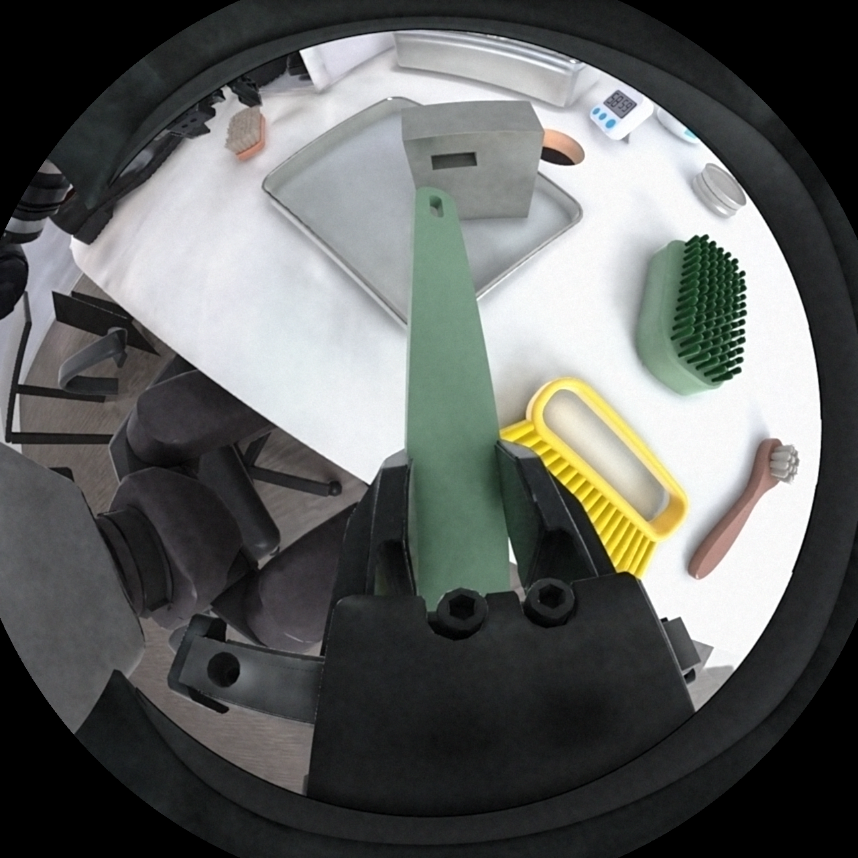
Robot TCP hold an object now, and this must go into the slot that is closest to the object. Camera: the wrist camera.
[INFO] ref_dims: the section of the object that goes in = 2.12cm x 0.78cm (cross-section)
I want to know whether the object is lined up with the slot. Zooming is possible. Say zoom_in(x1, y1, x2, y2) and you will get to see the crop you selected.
zoom_in(320, 90, 560, 330)
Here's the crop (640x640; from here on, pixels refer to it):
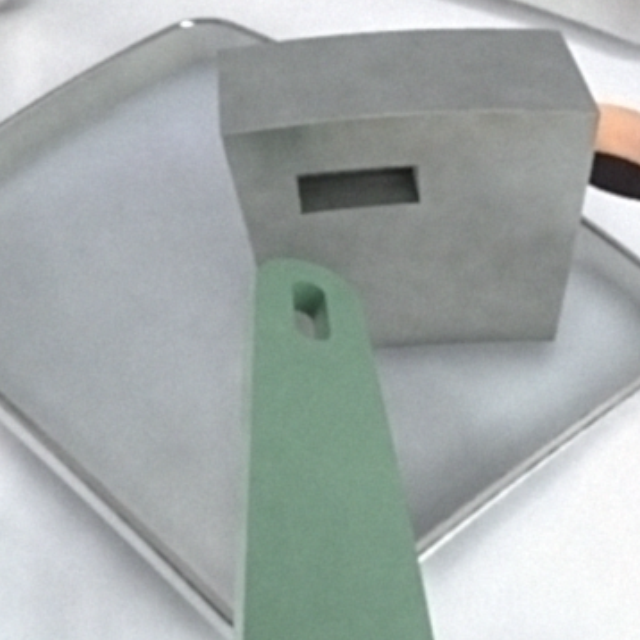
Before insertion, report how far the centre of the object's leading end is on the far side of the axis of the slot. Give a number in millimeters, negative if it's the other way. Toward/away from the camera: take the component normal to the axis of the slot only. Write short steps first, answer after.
Leading end at (299, 275), slot at (358, 188)
Gap along the axis ≈ 21.9 mm
Pushed straight in, it lands at (292, 209)
Its miss has a component of 13.8 px away from the camera
Scale that way ≈ 3.21 px/mm
Offset = 13.8 / 3.21 = 4.3 mm
Answer: 4.3
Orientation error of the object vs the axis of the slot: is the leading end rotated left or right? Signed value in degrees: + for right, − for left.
-1
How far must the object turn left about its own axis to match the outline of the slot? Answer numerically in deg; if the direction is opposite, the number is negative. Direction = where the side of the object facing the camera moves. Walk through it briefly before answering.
Across its leading end, its midline runs from (274, 270) to (324, 281)
Matched to the slot, that would run from (273, 279) to (325, 272)
So it's rolled about 26° right
Answer: 26
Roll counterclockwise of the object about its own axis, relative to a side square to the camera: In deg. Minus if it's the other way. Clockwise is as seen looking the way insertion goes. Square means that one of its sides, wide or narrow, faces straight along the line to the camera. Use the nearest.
-22
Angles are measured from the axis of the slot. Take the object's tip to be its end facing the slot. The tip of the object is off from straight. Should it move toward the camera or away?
toward
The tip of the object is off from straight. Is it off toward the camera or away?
away
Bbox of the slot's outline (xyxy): [293, 164, 420, 214]
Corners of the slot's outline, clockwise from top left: (293, 175), (419, 164), (420, 204), (300, 214)
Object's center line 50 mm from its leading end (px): (315, 434)
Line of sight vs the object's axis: 33°
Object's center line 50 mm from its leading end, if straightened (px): (317, 474)
